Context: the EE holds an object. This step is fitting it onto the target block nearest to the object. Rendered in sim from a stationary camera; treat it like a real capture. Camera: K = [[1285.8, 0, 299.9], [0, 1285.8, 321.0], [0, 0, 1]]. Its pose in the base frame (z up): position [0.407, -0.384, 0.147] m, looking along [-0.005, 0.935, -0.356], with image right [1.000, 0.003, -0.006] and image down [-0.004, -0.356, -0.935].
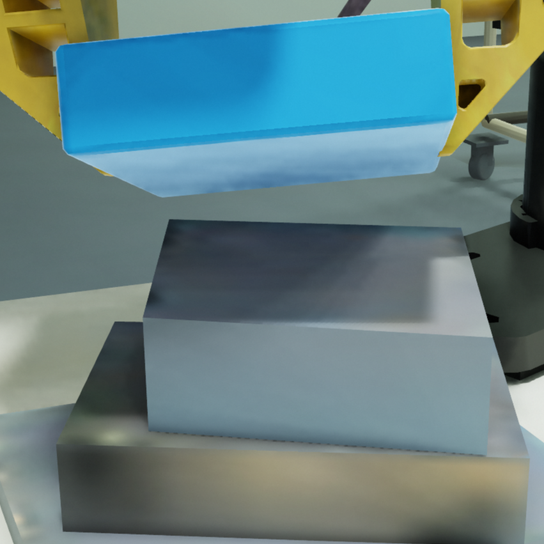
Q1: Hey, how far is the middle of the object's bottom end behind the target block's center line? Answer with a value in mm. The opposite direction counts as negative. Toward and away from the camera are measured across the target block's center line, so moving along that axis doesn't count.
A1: 0
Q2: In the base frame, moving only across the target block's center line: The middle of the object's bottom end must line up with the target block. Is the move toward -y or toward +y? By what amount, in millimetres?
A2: 0 mm
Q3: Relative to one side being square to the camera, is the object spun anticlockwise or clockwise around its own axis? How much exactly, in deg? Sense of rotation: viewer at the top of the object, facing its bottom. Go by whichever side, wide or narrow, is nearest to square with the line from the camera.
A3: 5° clockwise
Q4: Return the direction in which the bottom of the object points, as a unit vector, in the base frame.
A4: [0.07, -0.34, -0.94]
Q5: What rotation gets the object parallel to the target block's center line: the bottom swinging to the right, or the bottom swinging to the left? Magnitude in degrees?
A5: 4° left
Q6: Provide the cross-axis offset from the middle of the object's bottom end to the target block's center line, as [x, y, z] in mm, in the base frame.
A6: [6.7, 0.2, 0.0]
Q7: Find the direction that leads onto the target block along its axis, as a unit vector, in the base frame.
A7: [0.00, 0.00, -1.00]
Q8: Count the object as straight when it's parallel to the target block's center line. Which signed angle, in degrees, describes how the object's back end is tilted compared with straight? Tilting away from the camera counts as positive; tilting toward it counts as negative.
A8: +20°
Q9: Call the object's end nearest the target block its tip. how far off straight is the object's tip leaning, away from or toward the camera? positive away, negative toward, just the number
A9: -20°
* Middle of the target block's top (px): (310, 270)
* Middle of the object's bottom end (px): (277, 167)
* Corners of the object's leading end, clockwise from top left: (49, 156), (458, 120), (436, 174), (156, 198)
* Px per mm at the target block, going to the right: 4.8
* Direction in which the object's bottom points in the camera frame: [0.08, 1.00, 0.02]
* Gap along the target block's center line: 22 mm
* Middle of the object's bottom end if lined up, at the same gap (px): (310, 167)
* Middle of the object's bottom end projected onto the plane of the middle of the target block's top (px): (278, 270)
